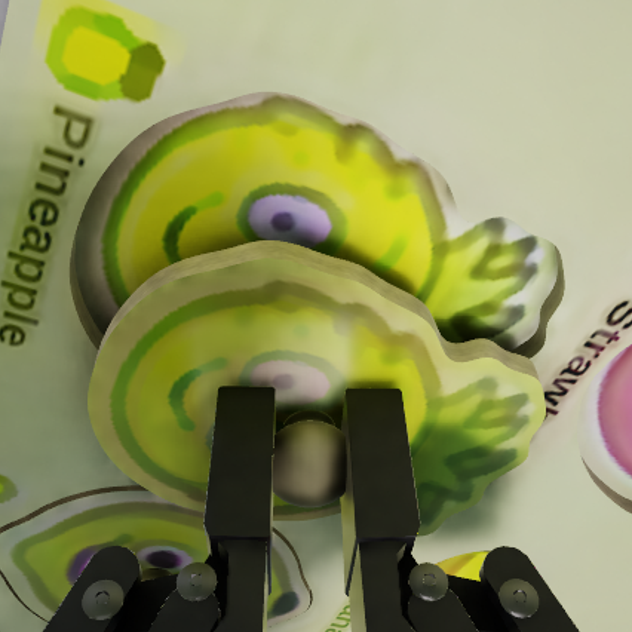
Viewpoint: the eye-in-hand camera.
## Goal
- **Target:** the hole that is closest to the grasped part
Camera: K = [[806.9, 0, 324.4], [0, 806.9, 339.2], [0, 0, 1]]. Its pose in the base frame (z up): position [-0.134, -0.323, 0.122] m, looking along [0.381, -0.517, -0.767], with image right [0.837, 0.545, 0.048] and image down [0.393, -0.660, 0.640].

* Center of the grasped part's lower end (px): [318, 406]
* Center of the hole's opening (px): [319, 304]
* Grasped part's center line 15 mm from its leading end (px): [322, 488]
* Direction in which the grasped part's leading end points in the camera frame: [-0.03, -0.65, 0.75]
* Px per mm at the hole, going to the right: 7.5
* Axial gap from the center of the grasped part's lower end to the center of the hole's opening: 2.1 mm
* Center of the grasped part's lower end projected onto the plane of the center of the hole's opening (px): [318, 396]
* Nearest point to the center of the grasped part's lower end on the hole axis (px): [320, 314]
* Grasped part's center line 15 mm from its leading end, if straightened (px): [323, 487]
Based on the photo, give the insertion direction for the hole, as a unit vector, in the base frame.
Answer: [0.00, 0.00, -1.00]
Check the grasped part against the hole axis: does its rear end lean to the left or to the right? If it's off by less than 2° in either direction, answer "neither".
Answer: neither
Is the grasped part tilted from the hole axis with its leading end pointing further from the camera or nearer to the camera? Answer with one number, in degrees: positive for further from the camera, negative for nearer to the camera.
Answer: -1.0
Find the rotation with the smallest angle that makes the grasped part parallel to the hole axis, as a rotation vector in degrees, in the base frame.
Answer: [-1, 0, 0]
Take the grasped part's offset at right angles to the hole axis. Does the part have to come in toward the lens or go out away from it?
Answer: in
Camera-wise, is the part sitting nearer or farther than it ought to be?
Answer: farther
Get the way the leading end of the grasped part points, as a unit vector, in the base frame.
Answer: [0.00, 0.02, -1.00]
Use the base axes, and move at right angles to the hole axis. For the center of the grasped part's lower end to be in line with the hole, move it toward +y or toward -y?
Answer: +y
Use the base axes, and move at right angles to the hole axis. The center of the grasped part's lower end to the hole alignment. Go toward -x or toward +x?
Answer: -x
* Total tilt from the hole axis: 1.4°
